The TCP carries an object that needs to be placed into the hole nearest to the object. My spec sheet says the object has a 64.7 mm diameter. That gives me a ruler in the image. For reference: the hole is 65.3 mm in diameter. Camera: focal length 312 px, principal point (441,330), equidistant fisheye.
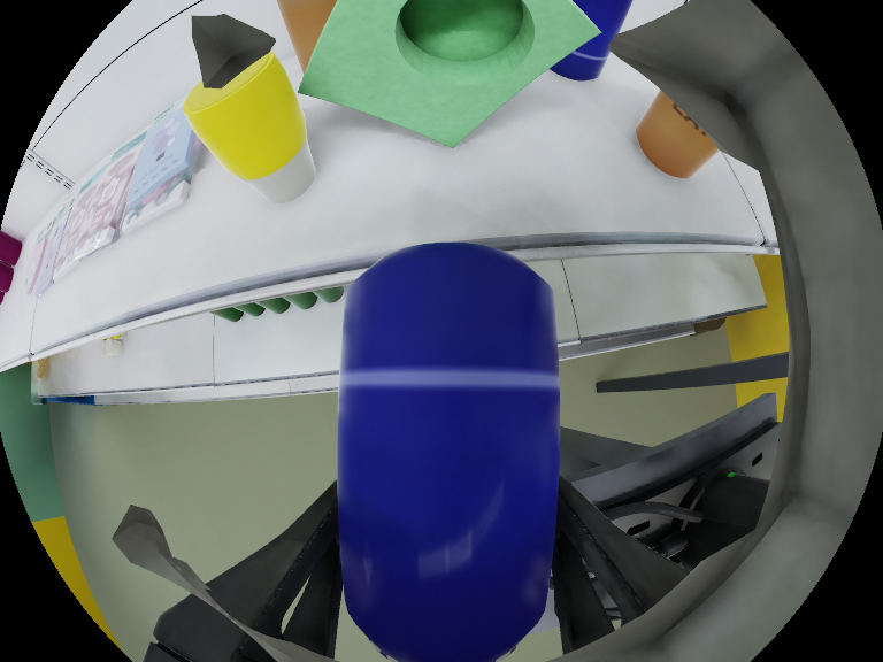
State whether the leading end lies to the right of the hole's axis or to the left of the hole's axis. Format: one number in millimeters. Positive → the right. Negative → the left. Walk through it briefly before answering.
Leading end at (450,281), hole at (465,35)
Gap along the axis ≈ 118.9 mm
Pushed straight in, it lands at (444,75)
Its miss has a component of 24.3 px to the left
Scale that way ≈ 2.03 px/mm
Offset = 24.3 / 2.03 = 12.0 mm
Final answer: -12.0
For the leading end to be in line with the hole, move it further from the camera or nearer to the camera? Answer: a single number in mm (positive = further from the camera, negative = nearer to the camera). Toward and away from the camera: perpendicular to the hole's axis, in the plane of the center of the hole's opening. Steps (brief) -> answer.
Leading end at (450,281), hole at (465,35)
Gap along the axis ≈ 118.9 mm
Pushed straight in, it lands at (444,75)
Its miss has a component of 38.9 px further from the camera
Scale that way ≈ 1.57 px/mm
Offset = 38.9 / 1.57 = 24.8 mm
Final answer: -24.8
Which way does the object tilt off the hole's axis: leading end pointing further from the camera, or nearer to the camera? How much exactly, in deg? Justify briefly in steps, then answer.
If it were straight, the object would be seen about 70° from end-on
It's seen about 68° from end-on
Its back end leans 70 - 68 = 2° nearer to the camera, so its leading end points further from the camera
Final answer: further, 2°
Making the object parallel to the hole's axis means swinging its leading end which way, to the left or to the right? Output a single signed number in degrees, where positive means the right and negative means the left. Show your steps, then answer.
Leading end at (450,281)
50 mm back along its center line: (448,440)
If it were straight, that would be at (452,440)
The difference has a component of 3.2 px to the left
At about 3.33 px/mm, that's 3.2 / 3.33 = 1.0 mm
Its back end leans asin(1.0 / 50) = 1° that way, so its leading end points to the right
Final answer: -1
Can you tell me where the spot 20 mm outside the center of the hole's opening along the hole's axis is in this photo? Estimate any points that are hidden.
(468,52)
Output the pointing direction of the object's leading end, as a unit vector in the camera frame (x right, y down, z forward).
[0.01, -0.97, 0.23]
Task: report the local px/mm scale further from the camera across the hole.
1.7
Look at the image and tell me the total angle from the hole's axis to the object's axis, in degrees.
2°
